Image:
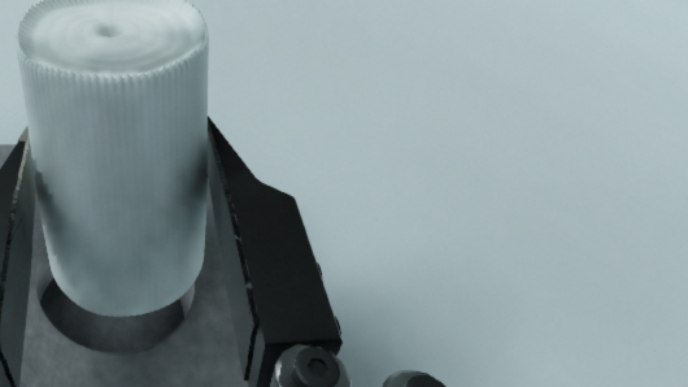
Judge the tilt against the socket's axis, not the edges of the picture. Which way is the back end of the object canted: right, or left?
It's canted left.
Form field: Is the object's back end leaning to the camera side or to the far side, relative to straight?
The back end leans 5.1° to the far side.
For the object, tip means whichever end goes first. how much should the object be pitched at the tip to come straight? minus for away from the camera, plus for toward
-5.1°
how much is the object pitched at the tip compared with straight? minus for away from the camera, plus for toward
+5.1°
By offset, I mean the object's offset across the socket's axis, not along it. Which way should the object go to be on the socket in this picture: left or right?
left
